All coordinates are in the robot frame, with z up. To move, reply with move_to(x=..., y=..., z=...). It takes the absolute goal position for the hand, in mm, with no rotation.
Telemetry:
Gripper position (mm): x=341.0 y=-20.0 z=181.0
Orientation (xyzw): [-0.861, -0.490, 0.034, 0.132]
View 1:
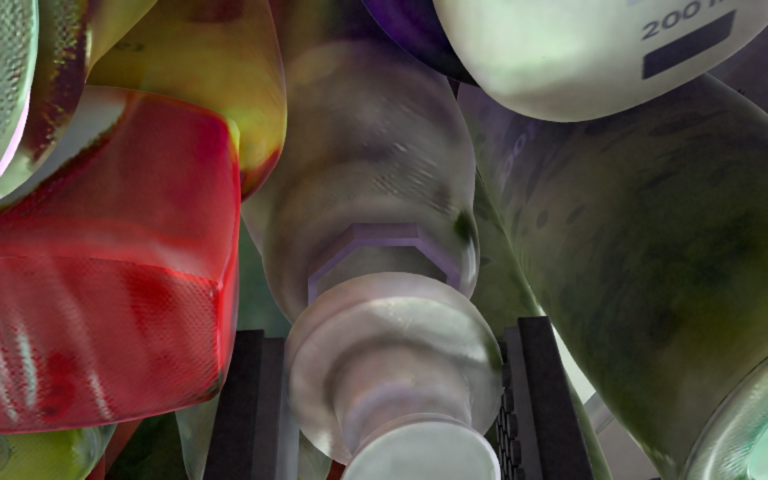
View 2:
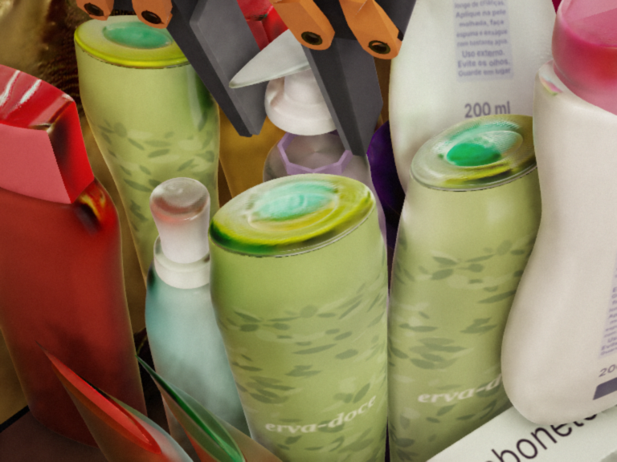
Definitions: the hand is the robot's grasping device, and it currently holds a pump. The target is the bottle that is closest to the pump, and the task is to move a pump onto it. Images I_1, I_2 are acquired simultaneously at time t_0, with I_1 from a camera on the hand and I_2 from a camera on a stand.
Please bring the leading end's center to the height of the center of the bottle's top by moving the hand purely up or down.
move_to(x=341.0, y=-20.0, z=164.0)
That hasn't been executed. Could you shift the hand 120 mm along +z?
move_to(x=341.0, y=-20.0, z=301.0)
